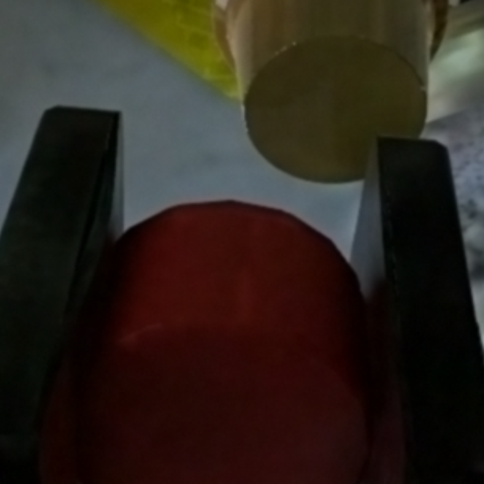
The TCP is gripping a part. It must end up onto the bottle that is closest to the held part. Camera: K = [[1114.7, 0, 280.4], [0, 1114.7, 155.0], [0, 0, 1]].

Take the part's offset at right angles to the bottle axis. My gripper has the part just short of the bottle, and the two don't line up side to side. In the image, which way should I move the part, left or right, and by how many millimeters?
Right, 10 mm
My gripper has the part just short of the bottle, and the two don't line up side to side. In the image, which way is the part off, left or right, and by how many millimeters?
Left, 10 mm
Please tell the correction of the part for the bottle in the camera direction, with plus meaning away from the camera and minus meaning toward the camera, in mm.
-5 mm
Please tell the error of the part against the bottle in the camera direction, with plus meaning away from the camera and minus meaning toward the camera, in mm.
+5 mm
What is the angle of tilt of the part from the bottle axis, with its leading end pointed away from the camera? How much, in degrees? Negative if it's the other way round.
+5
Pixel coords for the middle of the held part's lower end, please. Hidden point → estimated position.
[226, 311]
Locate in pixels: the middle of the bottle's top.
[334, 113]
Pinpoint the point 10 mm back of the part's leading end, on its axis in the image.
[220, 397]
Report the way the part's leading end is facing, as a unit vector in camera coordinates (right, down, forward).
[0.01, -0.55, 0.83]
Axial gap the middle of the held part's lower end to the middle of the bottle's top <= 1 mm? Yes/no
no
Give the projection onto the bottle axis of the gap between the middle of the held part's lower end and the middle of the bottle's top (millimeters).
22 mm
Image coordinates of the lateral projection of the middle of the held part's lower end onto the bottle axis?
[342, 272]
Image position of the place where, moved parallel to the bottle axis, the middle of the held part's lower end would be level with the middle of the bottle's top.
[237, 151]
